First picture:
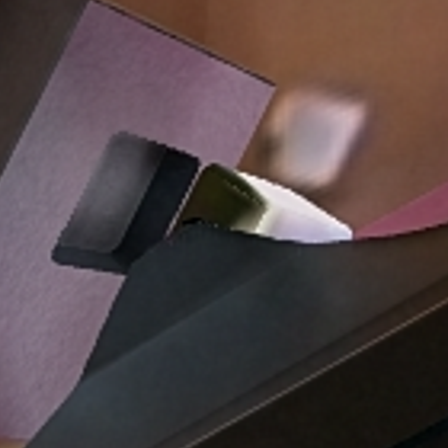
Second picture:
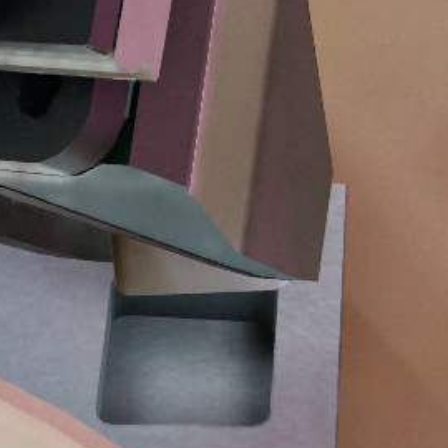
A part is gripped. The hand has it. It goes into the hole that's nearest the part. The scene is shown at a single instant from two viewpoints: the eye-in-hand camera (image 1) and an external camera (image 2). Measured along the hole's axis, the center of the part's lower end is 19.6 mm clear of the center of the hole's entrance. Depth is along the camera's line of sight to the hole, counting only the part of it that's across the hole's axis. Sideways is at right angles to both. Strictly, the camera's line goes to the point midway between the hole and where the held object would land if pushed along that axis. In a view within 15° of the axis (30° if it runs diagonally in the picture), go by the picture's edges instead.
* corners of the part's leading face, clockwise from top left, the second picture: (130, 145), (297, 148), (289, 300), (113, 294)
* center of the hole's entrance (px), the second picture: (188, 349)
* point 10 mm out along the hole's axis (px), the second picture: (190, 297)
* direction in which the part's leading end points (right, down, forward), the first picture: [-0.57, -0.27, 0.78]

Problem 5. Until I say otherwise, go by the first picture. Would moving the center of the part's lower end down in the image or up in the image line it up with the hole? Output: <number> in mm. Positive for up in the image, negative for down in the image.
-3.9

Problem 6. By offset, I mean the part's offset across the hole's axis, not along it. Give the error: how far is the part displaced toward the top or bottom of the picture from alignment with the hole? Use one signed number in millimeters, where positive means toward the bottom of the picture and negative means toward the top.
-3.9 mm
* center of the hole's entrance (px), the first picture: (128, 208)
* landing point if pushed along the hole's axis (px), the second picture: (201, 325)
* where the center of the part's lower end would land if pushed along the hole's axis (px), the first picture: (144, 190)

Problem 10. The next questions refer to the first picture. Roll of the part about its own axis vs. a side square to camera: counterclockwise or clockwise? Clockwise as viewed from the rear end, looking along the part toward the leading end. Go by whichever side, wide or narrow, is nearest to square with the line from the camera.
counterclockwise
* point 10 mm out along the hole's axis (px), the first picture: (164, 235)

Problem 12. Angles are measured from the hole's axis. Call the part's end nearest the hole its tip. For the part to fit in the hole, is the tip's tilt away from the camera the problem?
Yes
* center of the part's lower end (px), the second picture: (207, 220)
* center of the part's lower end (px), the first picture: (219, 243)
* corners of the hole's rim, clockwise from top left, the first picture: (116, 125), (204, 159), (140, 285), (47, 260)
